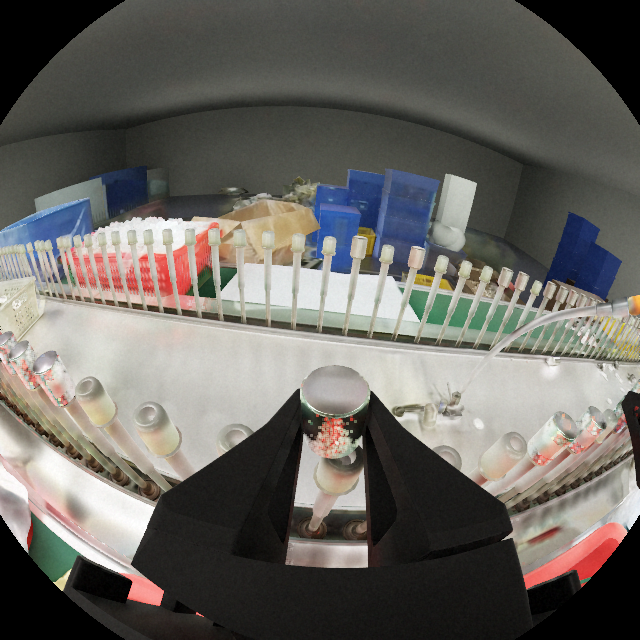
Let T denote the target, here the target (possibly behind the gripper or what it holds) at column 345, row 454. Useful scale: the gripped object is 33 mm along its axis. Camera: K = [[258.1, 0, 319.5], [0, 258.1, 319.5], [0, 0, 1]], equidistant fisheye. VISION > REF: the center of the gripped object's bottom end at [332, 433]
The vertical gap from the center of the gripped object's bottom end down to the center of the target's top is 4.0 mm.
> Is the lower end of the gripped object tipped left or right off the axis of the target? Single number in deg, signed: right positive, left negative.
+6

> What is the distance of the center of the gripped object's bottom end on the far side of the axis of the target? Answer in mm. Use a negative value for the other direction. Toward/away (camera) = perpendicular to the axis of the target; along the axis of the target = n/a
+6.3

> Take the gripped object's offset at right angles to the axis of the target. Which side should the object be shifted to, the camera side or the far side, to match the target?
The camera side, 6.3 mm.

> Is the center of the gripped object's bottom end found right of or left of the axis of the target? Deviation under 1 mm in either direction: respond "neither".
left

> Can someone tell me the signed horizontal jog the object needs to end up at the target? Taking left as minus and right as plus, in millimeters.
+8.3 mm
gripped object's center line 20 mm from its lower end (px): [334, 408]
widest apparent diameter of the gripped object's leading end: 57 px
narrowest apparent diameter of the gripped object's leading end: 47 px
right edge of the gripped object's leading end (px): [360, 440]
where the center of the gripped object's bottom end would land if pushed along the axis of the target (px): [331, 437]
